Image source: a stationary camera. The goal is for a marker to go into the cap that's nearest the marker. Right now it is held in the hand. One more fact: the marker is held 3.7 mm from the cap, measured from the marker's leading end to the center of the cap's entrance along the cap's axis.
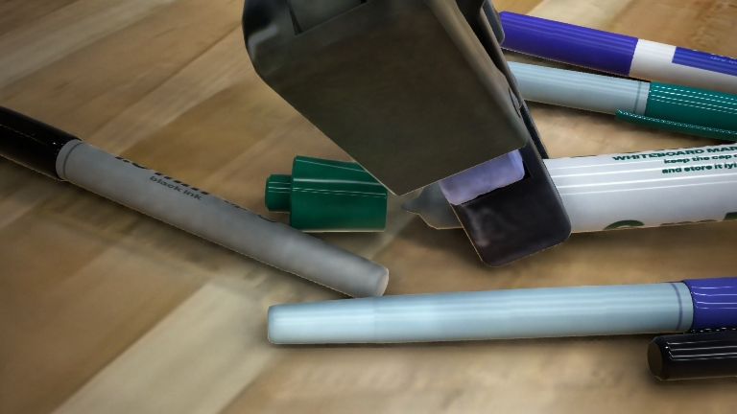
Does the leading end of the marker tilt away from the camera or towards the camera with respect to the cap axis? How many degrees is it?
4.3° away
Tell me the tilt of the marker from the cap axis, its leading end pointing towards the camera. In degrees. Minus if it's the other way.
-4.3
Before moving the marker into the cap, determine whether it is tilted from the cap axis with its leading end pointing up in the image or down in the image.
Down
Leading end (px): x=401, y=206
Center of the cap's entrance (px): x=386, y=198
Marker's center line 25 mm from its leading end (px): x=506, y=198
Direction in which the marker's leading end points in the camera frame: [-0.99, 0.08, 0.08]
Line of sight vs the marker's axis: 87.4°
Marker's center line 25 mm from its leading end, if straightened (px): x=506, y=211
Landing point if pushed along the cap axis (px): x=385, y=206
